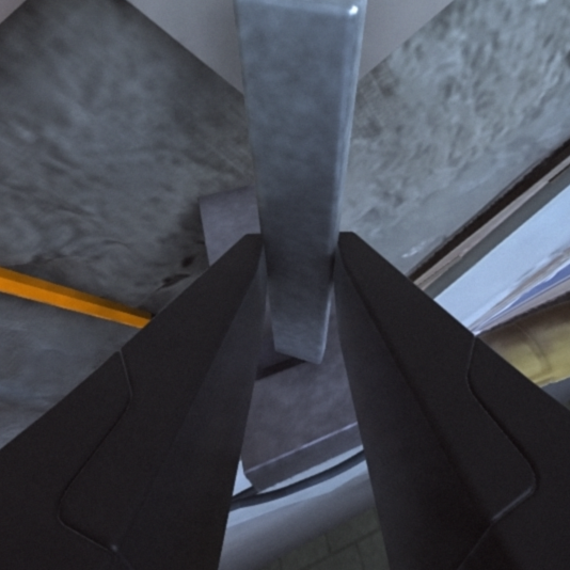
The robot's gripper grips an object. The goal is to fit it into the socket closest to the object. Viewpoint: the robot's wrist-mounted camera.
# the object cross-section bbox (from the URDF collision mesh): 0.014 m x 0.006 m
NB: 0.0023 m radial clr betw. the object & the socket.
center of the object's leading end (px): [300, 348]
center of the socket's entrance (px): [279, 352]
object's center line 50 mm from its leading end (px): [300, 251]
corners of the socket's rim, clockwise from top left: [244, 345], [303, 324], [314, 358], [252, 382]
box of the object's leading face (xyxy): [274, 331, 326, 366]
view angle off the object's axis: 20.2 deg
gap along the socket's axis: 2 mm
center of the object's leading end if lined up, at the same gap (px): [278, 349]
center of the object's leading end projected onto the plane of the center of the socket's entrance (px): [300, 351]
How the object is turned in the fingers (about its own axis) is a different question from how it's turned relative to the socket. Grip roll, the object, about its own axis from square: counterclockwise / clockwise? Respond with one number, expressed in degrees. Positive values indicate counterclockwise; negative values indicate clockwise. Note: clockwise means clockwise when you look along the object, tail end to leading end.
-18.4
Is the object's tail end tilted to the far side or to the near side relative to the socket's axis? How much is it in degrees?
near side, 0.9 deg
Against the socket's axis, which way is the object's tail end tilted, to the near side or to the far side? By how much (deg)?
near side, 0.9 deg
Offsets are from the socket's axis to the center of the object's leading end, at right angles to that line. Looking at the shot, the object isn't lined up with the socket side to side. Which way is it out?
Right
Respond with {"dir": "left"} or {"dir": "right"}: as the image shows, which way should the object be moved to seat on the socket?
{"dir": "left"}
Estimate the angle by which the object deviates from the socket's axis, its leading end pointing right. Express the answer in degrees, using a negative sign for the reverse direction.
-1.5
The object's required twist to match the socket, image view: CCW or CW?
CCW
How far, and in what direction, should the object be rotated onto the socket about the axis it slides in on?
35.6 degrees counterclockwise
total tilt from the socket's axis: 1.8 deg
